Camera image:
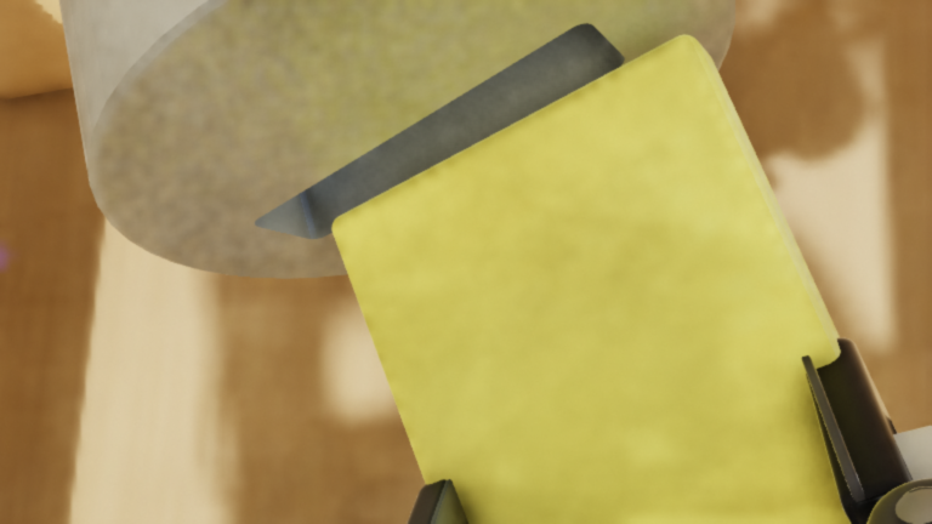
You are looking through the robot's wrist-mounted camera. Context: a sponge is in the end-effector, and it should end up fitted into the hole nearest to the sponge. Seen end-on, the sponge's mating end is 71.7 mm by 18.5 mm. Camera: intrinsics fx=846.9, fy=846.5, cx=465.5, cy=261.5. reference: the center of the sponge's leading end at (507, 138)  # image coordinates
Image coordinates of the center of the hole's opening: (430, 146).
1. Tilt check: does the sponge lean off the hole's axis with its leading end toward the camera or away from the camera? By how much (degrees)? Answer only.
11.9 degrees toward
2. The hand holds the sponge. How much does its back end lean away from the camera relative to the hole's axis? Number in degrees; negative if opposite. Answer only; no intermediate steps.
+11.9
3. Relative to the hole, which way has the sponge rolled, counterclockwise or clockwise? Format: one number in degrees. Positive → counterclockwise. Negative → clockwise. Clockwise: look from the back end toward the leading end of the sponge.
-1.5
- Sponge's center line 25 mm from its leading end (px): (562, 269)
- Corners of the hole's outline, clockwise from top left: (249, 224), (585, 17), (629, 61), (316, 241)
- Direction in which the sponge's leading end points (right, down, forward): [-0.37, -0.92, 0.13]
